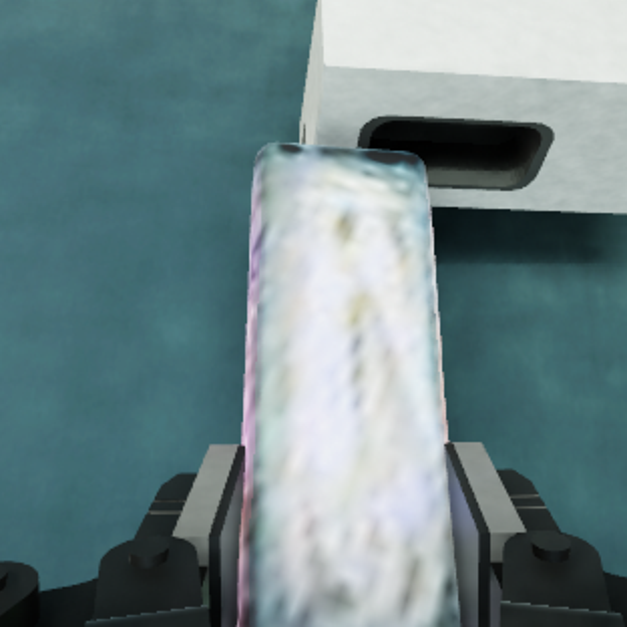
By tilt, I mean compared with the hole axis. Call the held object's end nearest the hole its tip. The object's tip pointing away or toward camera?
toward

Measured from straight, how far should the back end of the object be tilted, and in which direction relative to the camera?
3°, toward the camera

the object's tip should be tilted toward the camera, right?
no

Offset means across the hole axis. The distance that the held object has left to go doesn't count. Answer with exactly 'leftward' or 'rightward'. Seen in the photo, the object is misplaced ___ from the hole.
leftward

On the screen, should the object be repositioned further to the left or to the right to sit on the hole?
It should be repositioned further to the right.

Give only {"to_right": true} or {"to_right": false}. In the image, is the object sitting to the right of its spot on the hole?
{"to_right": false}

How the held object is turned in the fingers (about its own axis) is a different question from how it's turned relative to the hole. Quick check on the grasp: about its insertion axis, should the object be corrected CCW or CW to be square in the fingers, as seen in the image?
CCW
